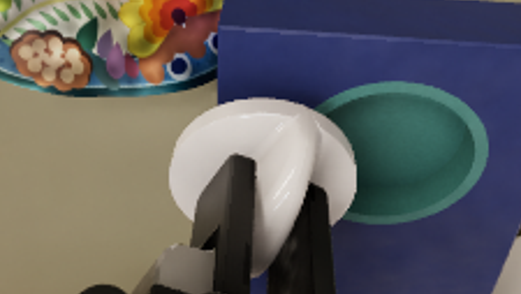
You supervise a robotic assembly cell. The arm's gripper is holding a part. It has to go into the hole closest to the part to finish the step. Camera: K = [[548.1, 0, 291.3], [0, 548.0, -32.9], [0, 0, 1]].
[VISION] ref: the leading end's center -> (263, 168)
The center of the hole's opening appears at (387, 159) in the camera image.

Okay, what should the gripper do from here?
Move the part 35.6 mm to the right and 9.9 mm away from the viewer. Then slide it straight in.
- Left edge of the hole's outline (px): (300, 163)
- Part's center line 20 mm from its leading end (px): (259, 233)
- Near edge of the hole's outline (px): (387, 92)
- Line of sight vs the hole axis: 48°
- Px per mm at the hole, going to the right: 3.4
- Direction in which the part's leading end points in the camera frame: [0.00, -0.47, 0.89]
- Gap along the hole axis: 10.1 mm
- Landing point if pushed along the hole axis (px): (265, 140)
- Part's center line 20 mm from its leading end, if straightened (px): (259, 233)
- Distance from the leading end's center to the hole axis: 36.9 mm
